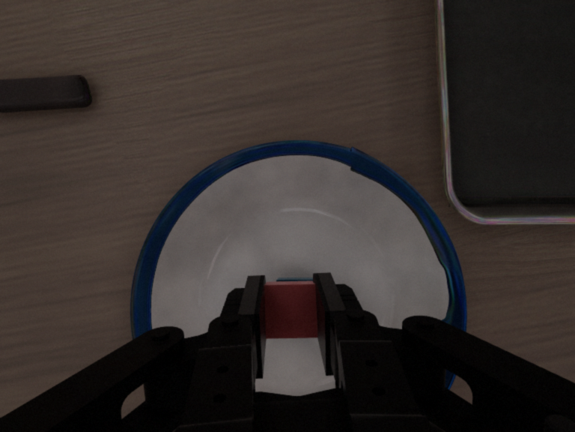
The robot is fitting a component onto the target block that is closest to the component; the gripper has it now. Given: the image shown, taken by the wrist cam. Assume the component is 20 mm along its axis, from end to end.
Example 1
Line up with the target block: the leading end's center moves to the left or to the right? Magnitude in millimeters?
4 mm right
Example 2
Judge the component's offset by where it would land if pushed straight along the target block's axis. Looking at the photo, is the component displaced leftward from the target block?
Yes
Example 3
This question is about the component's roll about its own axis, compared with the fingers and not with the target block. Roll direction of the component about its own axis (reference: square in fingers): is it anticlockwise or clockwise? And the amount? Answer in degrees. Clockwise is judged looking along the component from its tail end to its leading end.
1.2° clockwise
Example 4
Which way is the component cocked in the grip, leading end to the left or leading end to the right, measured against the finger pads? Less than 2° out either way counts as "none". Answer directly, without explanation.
none
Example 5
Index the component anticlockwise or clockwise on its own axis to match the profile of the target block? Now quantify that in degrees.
0.8° clockwise
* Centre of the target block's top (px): (298, 302)
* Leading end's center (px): (290, 304)
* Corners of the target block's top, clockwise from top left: (275, 279), (320, 279), (321, 325), (276, 325)
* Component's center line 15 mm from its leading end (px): (290, 309)
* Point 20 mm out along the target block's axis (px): (299, 307)
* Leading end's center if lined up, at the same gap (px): (298, 304)
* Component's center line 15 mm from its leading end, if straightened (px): (289, 309)
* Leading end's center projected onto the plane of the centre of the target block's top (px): (290, 302)
